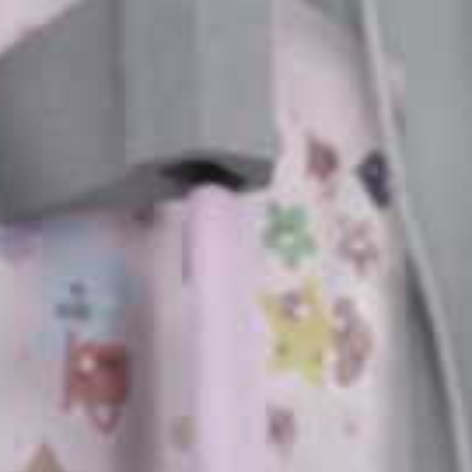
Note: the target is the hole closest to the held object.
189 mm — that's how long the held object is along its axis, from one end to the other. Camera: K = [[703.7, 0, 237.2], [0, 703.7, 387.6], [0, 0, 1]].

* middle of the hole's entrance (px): (203, 177)
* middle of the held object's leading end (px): (218, 190)
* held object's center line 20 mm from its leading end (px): (220, 292)
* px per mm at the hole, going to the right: 5.3
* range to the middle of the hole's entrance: 14.0 cm
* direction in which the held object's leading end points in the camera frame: [-0.03, -1.00, 0.03]
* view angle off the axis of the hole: 71°
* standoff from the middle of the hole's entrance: 1.7 mm
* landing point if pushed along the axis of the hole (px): (217, 181)
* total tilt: 1°
